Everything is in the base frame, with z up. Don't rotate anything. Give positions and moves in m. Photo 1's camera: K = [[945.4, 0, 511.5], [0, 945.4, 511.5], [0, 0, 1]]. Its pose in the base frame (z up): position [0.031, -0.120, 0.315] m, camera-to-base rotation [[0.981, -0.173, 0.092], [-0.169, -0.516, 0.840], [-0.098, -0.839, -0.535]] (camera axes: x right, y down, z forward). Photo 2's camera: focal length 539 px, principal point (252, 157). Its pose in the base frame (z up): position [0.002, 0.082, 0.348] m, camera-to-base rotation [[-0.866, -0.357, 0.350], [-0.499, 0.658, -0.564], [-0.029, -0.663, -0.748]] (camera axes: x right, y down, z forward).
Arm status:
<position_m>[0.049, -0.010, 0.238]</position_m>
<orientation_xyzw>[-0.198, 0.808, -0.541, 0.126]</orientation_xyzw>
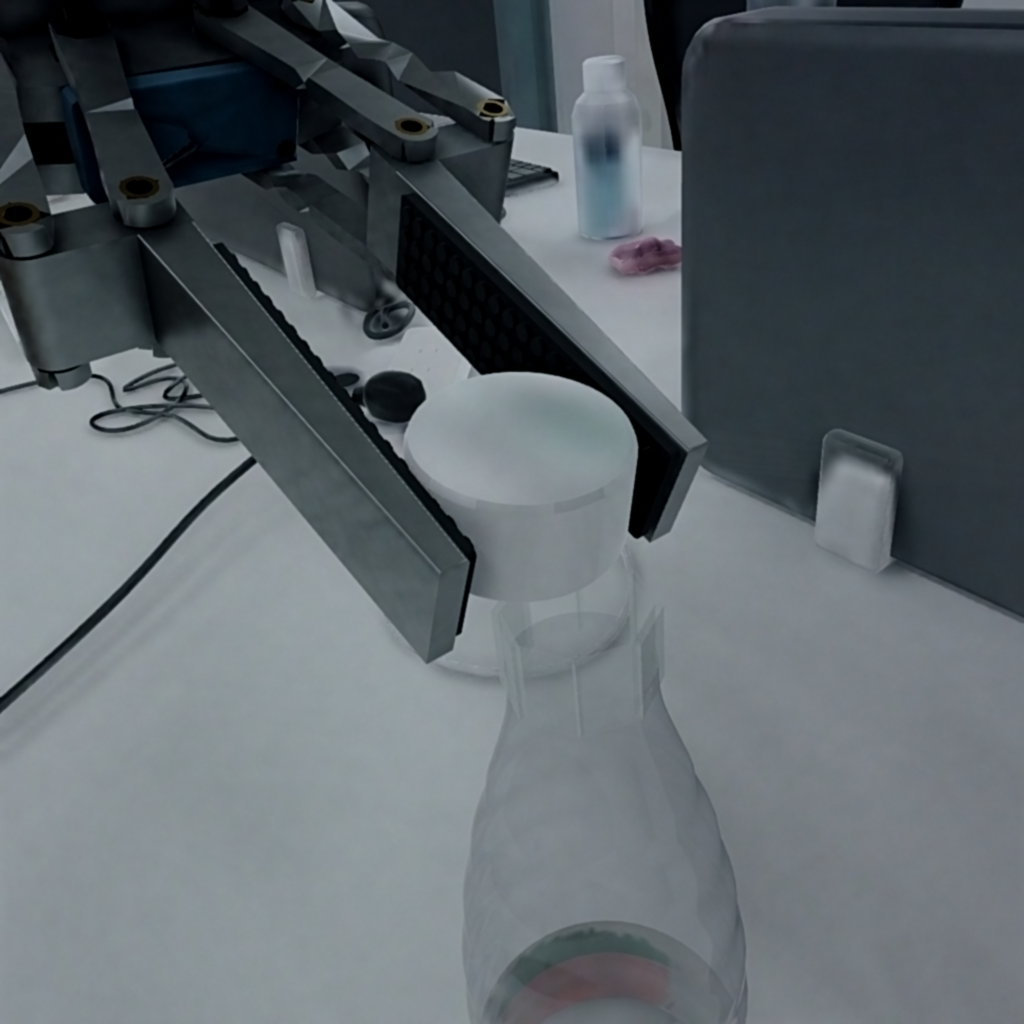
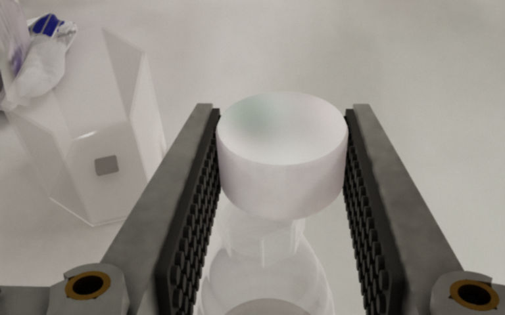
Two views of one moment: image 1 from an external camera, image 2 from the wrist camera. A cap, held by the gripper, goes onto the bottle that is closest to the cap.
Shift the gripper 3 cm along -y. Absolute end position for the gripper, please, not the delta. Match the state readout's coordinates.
[0.049, -0.040, 0.238]
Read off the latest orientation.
[-0.198, 0.808, -0.541, 0.126]
